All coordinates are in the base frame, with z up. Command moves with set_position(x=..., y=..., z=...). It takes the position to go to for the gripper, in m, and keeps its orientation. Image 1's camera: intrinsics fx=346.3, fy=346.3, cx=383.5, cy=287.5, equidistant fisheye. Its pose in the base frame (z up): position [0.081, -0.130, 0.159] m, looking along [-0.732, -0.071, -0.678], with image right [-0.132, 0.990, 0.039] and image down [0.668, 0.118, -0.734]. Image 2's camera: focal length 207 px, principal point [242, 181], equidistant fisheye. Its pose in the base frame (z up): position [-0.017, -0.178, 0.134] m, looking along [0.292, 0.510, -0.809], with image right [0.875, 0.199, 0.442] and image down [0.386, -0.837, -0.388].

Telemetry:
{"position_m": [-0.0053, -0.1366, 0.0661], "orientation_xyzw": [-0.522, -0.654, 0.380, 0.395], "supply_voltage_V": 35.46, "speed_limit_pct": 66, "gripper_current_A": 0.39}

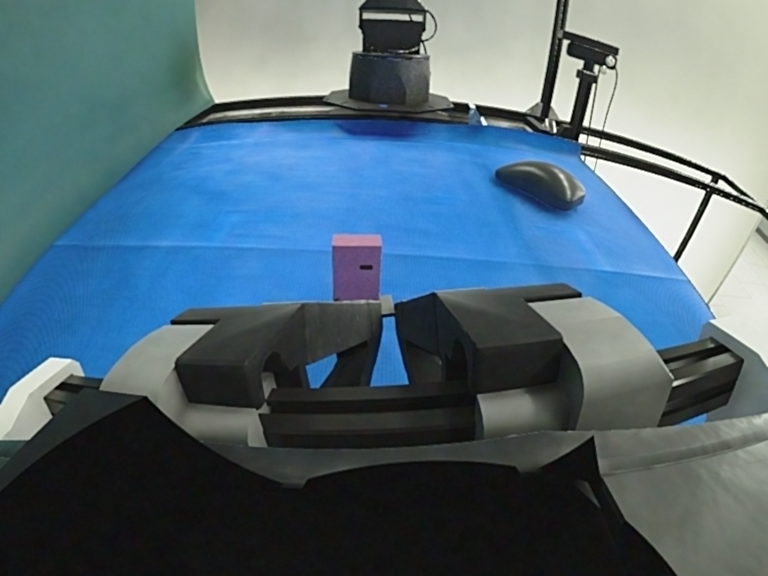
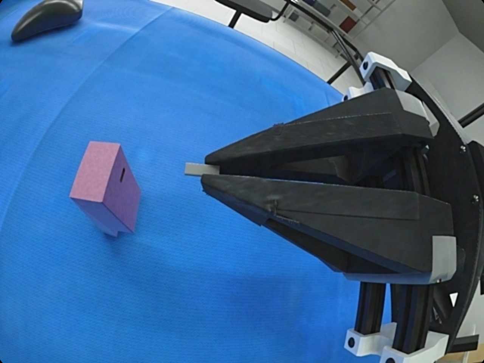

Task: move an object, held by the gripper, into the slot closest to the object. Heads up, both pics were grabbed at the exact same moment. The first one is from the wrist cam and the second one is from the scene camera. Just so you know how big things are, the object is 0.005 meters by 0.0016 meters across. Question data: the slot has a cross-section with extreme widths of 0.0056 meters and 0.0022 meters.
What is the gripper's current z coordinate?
0.0661

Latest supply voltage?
35.46 V
